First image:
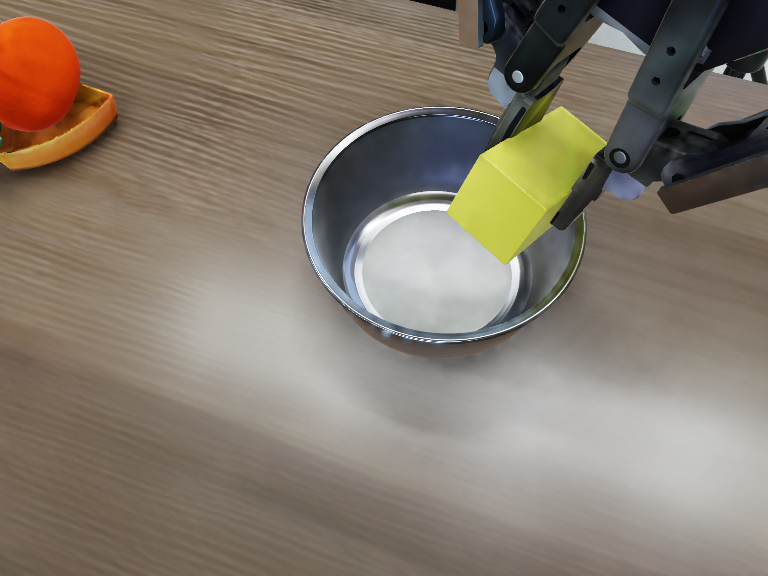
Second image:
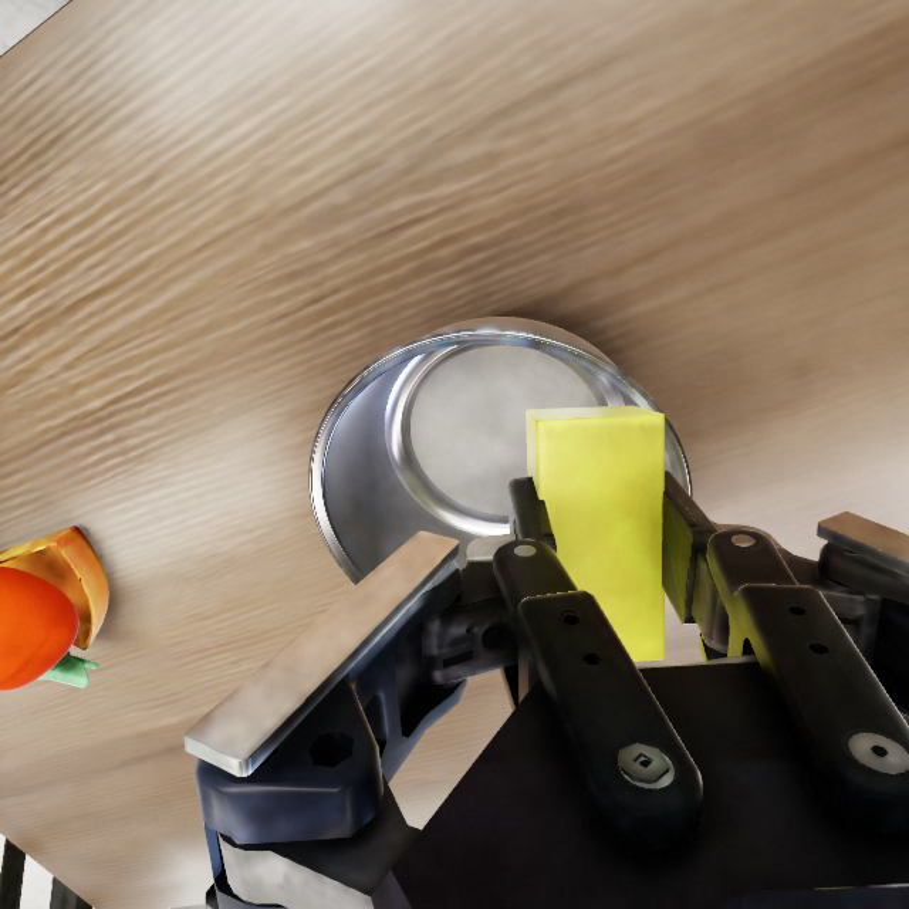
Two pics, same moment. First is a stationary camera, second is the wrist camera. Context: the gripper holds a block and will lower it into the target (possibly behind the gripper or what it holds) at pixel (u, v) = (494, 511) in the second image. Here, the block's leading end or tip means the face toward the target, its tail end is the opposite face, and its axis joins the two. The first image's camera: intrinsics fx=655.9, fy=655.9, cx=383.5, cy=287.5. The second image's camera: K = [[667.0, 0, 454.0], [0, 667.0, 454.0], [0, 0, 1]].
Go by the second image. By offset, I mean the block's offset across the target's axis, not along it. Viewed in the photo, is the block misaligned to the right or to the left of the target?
Right

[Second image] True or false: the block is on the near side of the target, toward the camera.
True

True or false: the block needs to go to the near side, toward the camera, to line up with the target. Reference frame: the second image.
False

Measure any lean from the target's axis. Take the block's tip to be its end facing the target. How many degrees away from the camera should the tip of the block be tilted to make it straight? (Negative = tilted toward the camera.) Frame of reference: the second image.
-21°

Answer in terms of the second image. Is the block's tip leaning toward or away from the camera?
It's leaning away from the camera.

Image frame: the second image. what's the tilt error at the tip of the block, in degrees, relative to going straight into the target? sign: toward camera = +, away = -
-21°

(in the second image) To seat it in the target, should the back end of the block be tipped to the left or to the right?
left

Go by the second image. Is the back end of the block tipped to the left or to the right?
right

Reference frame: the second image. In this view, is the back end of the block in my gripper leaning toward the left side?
No
